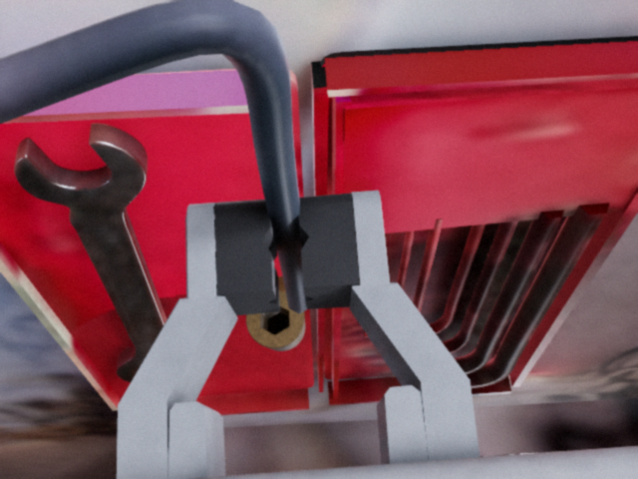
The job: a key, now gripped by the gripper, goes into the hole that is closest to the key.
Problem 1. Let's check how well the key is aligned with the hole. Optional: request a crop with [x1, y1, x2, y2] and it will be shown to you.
[210, 220, 350, 360]
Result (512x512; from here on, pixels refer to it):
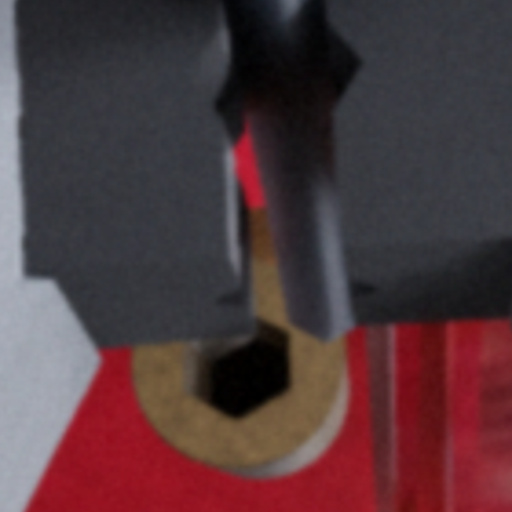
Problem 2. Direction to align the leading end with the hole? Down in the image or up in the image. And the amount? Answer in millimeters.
down, 2.4 mm
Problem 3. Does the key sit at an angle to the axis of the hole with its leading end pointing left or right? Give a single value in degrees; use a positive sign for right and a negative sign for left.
1
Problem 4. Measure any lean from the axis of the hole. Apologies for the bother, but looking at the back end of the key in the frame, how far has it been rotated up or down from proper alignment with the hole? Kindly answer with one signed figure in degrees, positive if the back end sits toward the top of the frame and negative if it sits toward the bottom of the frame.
+10°
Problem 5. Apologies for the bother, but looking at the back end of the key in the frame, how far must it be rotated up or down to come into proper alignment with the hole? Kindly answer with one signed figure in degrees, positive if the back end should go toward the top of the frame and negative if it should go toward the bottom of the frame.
-10°
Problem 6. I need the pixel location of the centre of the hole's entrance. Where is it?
[236, 362]
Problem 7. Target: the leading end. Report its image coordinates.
[326, 301]
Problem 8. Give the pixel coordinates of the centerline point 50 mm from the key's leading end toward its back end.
[284, 66]
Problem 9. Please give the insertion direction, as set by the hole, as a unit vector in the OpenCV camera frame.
[-0.01, 0.17, 0.99]
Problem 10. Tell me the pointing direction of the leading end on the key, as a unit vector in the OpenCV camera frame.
[0.02, 0.33, 0.94]
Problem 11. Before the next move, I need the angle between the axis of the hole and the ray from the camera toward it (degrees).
5°
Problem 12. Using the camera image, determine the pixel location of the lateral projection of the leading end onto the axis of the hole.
[213, 335]
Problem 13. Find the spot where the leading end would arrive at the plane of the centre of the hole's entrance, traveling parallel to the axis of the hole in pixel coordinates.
[333, 333]
